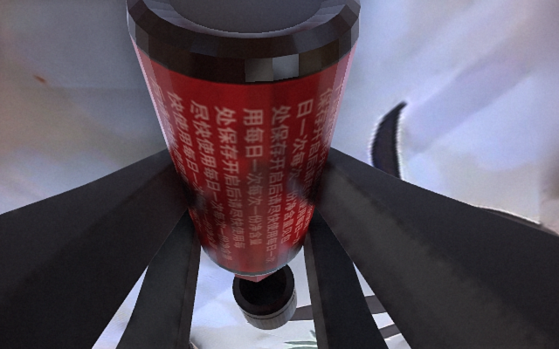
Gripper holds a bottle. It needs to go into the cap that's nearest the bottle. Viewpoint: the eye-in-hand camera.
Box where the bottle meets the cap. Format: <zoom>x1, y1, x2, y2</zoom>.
<zoom>130, 90, 370, 330</zoom>
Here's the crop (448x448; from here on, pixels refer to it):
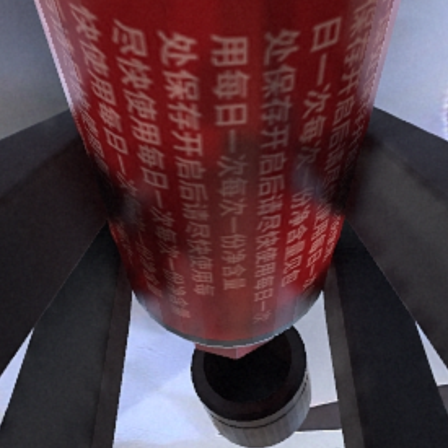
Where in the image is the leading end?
(230, 307)
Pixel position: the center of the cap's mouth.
(247, 358)
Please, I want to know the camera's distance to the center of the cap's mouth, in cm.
10.8 cm
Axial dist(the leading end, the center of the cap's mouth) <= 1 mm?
No
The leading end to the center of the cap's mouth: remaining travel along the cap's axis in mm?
18 mm
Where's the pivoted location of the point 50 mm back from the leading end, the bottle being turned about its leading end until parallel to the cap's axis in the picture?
(134, 19)
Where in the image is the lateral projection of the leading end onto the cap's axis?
(229, 305)
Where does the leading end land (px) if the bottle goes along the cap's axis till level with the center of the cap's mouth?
(248, 360)
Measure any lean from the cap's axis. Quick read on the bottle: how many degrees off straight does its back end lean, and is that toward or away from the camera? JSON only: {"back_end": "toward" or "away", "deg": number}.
{"back_end": "toward", "deg": 8}
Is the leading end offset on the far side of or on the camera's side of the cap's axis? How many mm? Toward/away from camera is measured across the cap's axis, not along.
0 mm
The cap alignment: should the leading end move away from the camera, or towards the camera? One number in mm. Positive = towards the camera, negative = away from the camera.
0
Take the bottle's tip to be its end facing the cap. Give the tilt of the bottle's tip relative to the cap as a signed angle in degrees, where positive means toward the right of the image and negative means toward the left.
-7°
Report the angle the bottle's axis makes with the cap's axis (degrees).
10°
